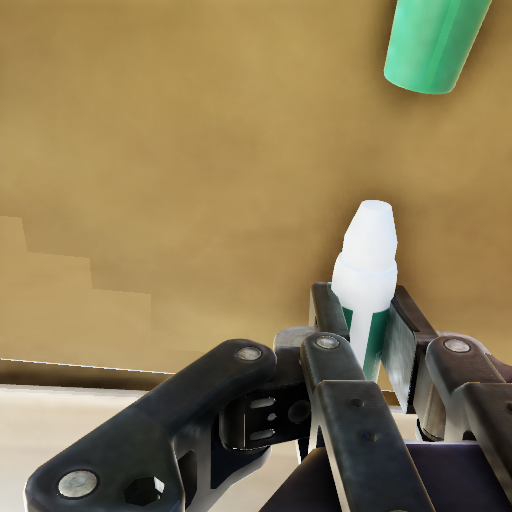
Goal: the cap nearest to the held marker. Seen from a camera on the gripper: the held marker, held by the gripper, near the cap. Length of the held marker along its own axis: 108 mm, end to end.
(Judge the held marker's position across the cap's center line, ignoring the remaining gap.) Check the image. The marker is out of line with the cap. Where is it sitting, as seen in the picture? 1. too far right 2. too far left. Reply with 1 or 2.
2
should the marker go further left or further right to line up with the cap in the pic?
further right
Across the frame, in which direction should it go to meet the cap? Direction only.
right
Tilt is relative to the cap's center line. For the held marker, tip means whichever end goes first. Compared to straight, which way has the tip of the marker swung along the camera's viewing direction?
Away from the camera
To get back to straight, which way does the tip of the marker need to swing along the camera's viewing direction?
Toward the camera
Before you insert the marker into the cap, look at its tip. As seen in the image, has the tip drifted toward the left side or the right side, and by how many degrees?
The left side, 7 degrees
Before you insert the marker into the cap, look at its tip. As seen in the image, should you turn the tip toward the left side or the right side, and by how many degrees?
The right side, 7 degrees
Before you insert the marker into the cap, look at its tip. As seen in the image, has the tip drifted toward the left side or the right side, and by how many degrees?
The left side, 7 degrees
